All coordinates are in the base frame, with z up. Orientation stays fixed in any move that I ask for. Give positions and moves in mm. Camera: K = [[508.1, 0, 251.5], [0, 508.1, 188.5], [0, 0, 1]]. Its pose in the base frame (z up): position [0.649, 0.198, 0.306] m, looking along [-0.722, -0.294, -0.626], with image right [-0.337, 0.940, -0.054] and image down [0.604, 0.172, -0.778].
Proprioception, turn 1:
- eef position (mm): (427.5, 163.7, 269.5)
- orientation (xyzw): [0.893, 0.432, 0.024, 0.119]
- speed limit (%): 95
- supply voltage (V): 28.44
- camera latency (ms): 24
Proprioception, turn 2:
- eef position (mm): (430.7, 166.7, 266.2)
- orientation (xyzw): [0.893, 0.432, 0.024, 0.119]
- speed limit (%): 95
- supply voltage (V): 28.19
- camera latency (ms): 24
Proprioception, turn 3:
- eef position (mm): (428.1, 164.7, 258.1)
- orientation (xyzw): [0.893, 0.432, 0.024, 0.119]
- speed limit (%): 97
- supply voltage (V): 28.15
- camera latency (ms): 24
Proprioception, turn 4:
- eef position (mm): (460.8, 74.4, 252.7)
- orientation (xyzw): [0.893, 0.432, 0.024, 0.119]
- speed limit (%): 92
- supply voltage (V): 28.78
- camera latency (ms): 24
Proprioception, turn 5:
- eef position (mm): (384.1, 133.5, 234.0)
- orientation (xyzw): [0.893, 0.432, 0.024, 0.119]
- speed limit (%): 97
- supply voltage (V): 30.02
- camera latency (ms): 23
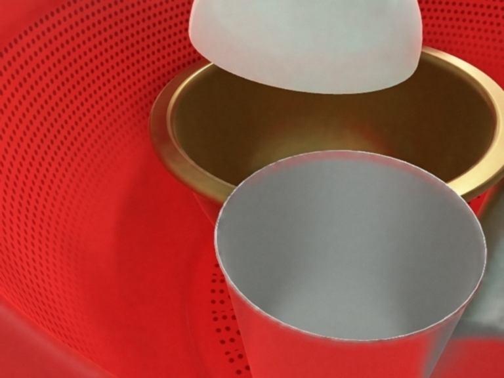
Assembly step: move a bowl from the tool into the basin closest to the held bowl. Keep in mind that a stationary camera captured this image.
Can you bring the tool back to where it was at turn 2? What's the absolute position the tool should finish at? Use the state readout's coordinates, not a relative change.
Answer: (430.7, 166.7, 266.2)
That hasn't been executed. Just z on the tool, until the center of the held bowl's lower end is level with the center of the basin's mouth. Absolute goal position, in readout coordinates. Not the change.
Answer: (384.1, 133.5, 208.5)
